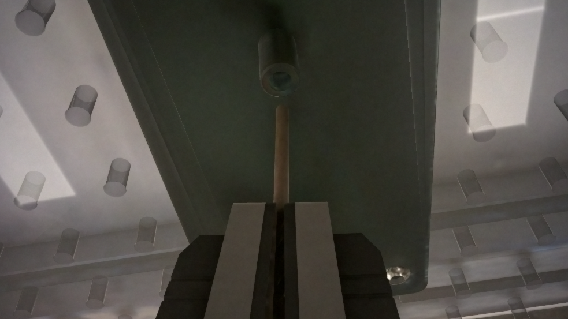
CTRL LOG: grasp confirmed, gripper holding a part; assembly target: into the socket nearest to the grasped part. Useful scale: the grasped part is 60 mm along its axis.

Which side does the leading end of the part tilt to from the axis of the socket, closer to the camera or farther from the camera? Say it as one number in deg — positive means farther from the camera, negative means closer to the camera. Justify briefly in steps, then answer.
Leading end at (282, 108)
30 mm back along its center line: (280, 223)
If it were straight, that would be at (293, 221)
The difference has a component of 1.0 px farther from the camera
At about 4.23 px/mm, that's 1.0 / 4.23 = 0.2 mm
Its back end leans asin(0.2 / 30) = 0° that way
Answer: 0

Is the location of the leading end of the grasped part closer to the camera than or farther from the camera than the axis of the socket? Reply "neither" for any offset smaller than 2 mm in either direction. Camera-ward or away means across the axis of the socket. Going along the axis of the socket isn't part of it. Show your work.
Leading end at (282, 108), socket at (280, 81)
Gap along the axis ≈ 2.0 mm
Pushed straight in, it lands at (281, 102)
Its miss has a component of 21.4 px farther from the camera
Scale that way ≈ 4.17 px/mm
Offset = 21.4 / 4.17 = 5.1 mm
Answer: farther

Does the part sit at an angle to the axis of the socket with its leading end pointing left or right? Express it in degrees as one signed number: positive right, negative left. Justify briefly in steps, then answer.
Leading end at (282, 108)
30 mm back along its center line: (280, 223)
If it were straight, that would be at (293, 221)
The difference has a component of 12.9 px left
At about 6.35 px/mm, that's 12.9 / 6.35 = 2.0 mm
Its back end leans asin(2.0 / 30) = 4° that way, so its leading end points right
Answer: 4

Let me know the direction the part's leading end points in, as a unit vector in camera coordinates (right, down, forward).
[0.00, -0.67, 0.74]

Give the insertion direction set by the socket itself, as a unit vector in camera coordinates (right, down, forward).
[-0.07, -0.66, 0.75]
